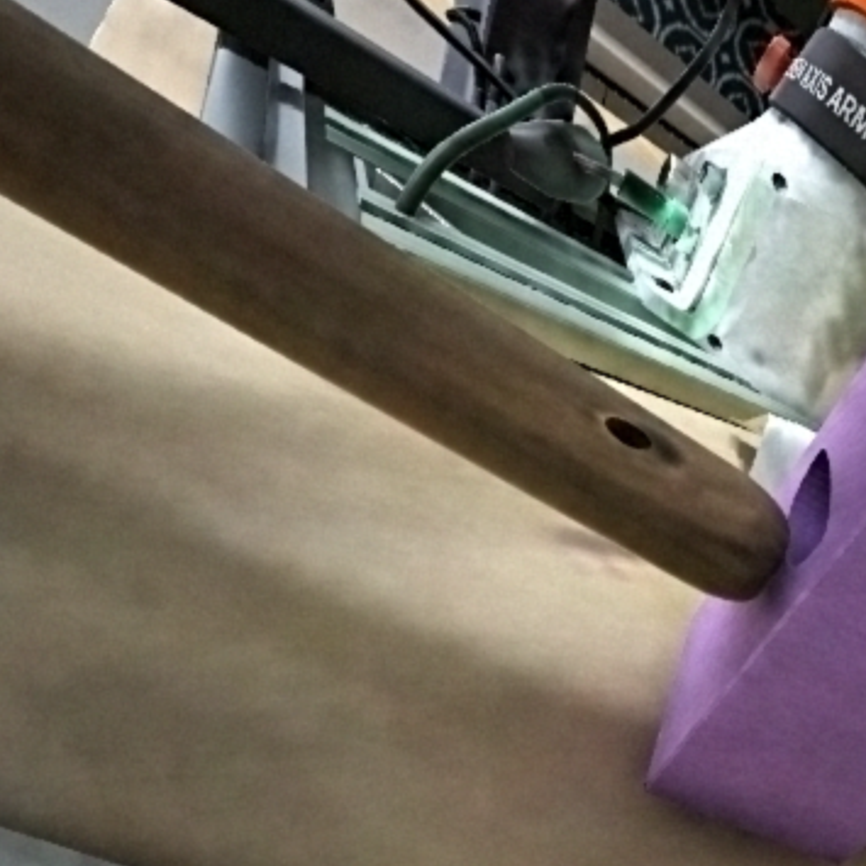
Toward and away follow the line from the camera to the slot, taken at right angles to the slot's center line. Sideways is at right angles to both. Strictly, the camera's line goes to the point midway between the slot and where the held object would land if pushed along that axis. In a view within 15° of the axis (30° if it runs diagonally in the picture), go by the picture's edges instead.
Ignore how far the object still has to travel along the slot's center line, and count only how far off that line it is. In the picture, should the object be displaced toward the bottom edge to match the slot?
No
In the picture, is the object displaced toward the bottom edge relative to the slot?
Yes
